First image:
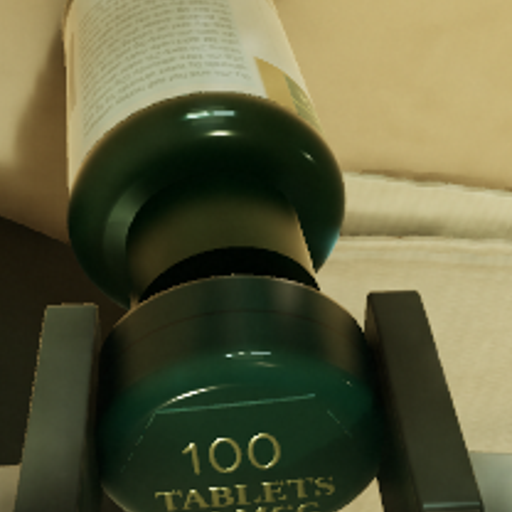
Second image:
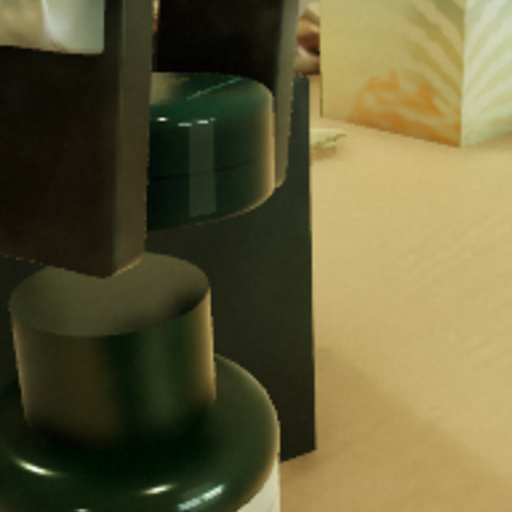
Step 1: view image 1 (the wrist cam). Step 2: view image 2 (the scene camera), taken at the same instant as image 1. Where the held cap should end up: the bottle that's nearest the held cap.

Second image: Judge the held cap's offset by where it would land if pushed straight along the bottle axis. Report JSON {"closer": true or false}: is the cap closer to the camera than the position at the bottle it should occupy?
{"closer": true}

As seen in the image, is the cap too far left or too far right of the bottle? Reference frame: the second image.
Too far right

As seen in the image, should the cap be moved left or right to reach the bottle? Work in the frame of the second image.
Left

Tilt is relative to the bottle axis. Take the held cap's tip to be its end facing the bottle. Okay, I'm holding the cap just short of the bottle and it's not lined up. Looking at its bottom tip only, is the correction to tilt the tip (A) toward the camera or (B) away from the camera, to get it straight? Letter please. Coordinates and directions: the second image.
B

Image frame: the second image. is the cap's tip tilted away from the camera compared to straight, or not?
no

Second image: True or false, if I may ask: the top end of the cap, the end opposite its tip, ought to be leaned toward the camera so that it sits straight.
True
